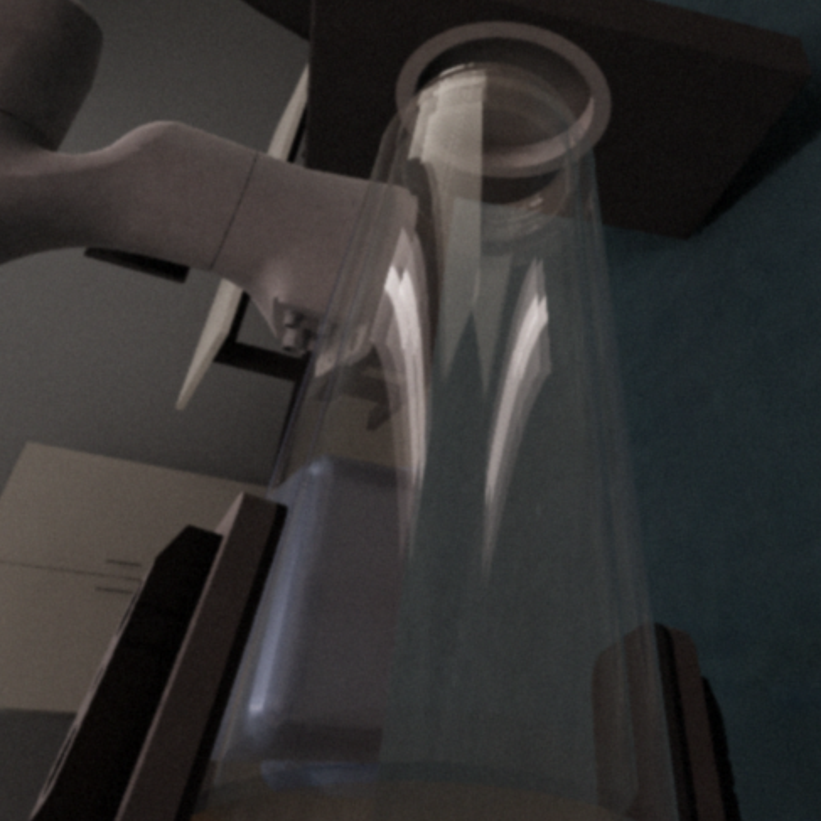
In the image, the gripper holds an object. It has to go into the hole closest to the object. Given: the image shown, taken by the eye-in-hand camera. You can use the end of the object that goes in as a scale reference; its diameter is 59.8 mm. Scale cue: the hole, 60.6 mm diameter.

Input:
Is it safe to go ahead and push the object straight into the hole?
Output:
Not yet. Swing the object's tail end 16° to the far side, pivoting on its leading end. Shift the object 3.6 mm right and 6.2 mm to the near side. Then slide it straight in.
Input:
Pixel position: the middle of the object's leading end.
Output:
(490,139)
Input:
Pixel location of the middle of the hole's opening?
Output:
(503,108)
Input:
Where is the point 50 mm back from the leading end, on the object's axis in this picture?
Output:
(481,232)
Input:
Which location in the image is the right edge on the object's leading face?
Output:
(575,147)
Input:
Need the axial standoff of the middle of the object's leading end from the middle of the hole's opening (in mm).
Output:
9.3 mm
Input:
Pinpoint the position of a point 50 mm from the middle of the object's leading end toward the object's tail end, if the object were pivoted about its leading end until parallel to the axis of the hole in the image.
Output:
(478,264)
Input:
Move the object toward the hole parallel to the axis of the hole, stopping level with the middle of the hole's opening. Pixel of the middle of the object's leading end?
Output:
(492,120)
